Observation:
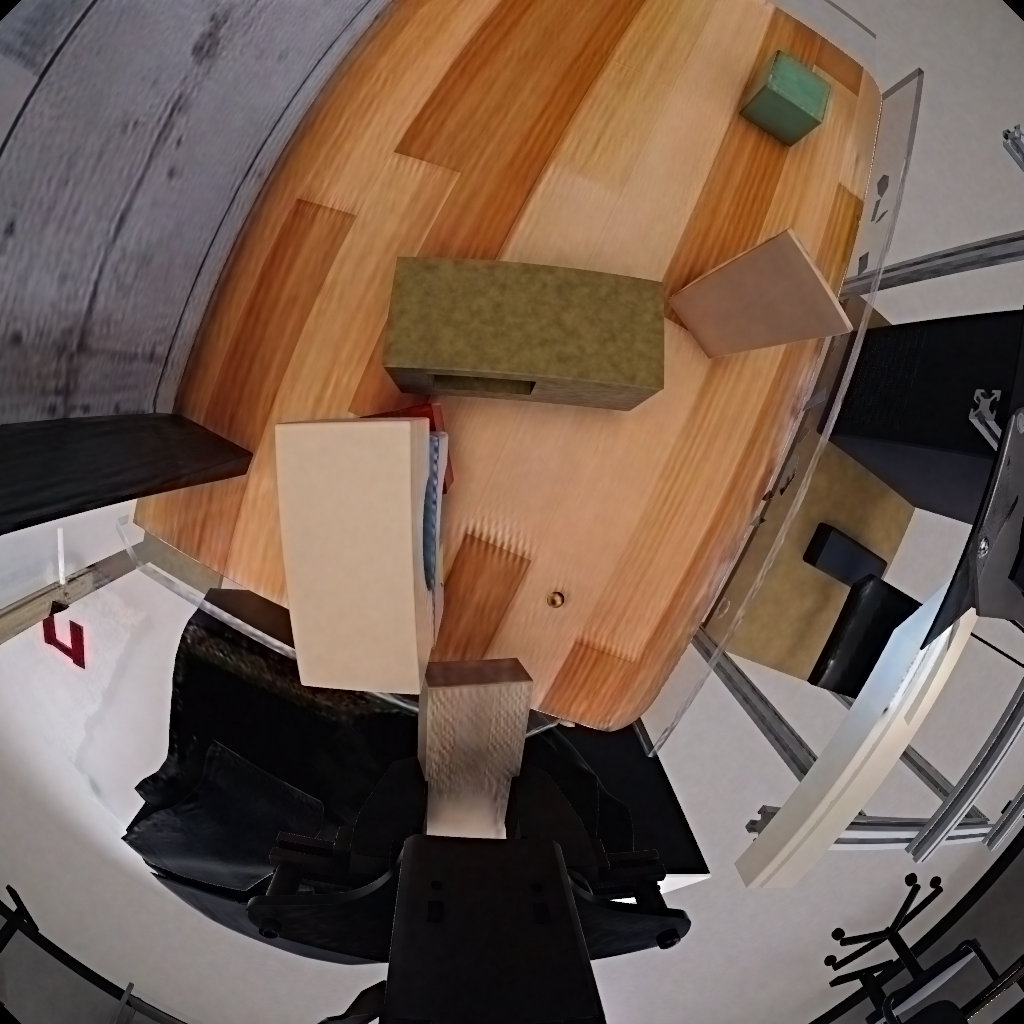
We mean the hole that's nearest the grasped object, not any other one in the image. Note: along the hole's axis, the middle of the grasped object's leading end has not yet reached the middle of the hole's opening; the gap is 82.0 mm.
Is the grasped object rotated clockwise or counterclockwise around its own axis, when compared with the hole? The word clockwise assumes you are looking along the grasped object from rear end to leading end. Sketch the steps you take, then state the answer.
Across its leading end, its midline runs from (423, 673) to (525, 668)
Matched to the hole, that would run from (423, 666) to (528, 675)
So it's rolled about 16° clockwise
=> clockwise
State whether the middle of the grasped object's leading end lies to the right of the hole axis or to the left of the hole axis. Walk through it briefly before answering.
Leading end at (475, 671), hole at (481, 384)
Gap along the axis ≈ 82.0 mm
Pushed straight in, it lands at (496, 372)
Its miss has a component of 14.2 px right
Scale that way ≈ 3.49 px/mm
Offset = 14.2 / 3.49 = 4.1 mm
=> right
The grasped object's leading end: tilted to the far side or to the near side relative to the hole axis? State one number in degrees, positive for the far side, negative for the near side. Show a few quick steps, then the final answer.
If it were straight, the grasped object would be seen about 109° from end-on
It's seen about 120° from end-on
Its rear end leans 120 - 109 = 11° to the far side, so its leading end points to the near side
=> -11
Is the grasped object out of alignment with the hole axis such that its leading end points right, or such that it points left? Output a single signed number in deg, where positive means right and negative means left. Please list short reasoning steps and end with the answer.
Leading end at (475, 671)
50 mm back along its center line: (465, 798)
If it were straight, that would be at (468, 817)
The difference has a component of 3.4 px left
At about 3.17 px/mm, that's 3.4 / 3.17 = 1.1 mm
Its rear end leans asin(1.1 / 50) = 1° that way, so its leading end points right
=> +1
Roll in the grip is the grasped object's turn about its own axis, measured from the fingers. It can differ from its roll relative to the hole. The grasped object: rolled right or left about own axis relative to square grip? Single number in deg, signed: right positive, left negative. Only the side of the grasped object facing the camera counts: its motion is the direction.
+14
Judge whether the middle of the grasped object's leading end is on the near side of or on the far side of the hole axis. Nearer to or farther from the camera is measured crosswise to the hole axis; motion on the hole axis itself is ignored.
near side
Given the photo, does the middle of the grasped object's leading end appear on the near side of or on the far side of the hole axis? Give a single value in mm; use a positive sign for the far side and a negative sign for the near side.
-14.9
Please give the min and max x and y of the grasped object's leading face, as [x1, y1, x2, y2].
[419, 656, 534, 688]
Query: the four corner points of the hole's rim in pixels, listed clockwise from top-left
(426, 373), (536, 381), (530, 395), (432, 388)
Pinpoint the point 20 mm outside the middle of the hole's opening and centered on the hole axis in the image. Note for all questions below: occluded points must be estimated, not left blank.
(476, 449)
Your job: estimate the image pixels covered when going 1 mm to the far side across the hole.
0.8
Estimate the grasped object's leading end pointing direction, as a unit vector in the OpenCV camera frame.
[0.10, -0.98, -0.19]
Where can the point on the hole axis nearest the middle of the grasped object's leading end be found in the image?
(462, 654)
